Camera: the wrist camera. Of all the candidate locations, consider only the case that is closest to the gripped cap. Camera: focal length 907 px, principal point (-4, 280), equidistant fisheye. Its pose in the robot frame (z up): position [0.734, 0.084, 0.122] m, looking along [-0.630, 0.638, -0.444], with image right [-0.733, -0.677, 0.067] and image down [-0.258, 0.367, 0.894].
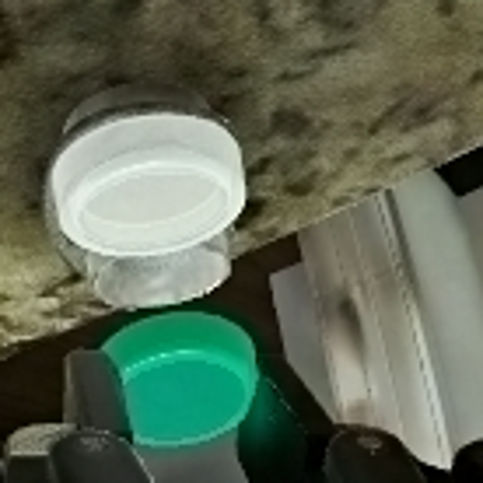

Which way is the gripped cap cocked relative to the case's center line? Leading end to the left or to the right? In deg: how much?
0°
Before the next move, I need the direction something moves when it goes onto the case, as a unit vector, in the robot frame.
[0.00, 0.00, -1.00]
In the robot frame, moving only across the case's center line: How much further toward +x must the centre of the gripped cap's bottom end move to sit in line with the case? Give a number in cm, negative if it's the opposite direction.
0.3
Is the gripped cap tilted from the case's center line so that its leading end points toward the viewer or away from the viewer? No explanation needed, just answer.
Away
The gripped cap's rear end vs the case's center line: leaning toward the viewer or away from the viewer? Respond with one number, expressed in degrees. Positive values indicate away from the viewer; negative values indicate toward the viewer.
-18
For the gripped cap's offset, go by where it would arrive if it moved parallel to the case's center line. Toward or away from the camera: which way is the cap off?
Away from the camera
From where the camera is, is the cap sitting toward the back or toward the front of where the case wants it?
back
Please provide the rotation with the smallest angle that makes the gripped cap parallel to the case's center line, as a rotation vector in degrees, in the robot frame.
[-10, -15, 0]
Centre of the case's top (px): (160, 278)
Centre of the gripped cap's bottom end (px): (174, 366)
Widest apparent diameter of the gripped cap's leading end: 164 px
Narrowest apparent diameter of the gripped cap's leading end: 101 px
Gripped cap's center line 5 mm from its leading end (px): (177, 387)
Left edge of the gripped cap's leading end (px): (93, 378)
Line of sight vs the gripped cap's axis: 52°
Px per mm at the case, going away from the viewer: 2.2
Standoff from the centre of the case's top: 1.7 cm
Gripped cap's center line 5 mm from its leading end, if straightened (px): (177, 391)
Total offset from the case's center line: 0.4 cm
